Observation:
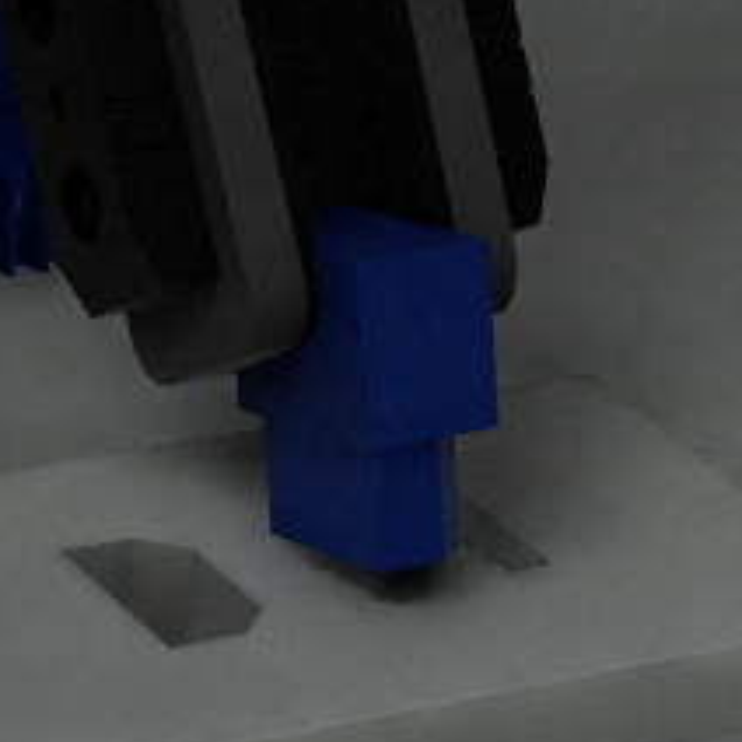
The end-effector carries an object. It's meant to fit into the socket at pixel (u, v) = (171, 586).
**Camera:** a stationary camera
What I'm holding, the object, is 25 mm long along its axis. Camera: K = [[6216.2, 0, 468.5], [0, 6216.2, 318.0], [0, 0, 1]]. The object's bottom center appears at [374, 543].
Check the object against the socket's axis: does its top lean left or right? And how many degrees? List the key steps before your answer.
Bottom at [374, 543]
20 mm back along its center line: [360, 299]
If it were straight, that would be at [392, 314]
The difference has a component of 33.1 px left
At about 12.65 px/mm, that's 33.1 / 12.65 = 2.6 mm
Its top leans asin(2.6 / 20) = 7° that way, so its bottom points right
Answer: Left, 7°
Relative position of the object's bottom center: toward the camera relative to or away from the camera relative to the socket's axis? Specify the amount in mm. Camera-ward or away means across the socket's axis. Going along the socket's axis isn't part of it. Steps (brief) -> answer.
Bottom at [374, 543], socket at [171, 586]
Gap along the axis ≈ 2.6 mm
Pushed straight in, it lands at [372, 572]
Its miss has a component of 28.1 px away from the camera
Scale that way ≈ 5.44 px/mm
Offset = 28.1 / 5.44 = 5.2 mm
Answer: Away, 5.2 mm
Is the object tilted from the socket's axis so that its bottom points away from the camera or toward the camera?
Toward
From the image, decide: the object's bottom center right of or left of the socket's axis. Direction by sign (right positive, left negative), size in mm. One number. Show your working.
Bottom at [374, 543], socket at [171, 586]
Gap along the axis ≈ 2.6 mm
Pushed straight in, it lands at [372, 572]
Its miss has a component of 199.5 px right
Scale that way ≈ 12.54 px/mm
Offset = 199.5 / 12.54 = 15.9 mm
Answer: 15.9
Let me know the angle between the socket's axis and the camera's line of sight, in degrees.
64°
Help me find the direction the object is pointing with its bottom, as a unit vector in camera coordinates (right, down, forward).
[0.06, 0.98, 0.20]
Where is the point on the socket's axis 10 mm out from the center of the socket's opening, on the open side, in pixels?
[178, 472]
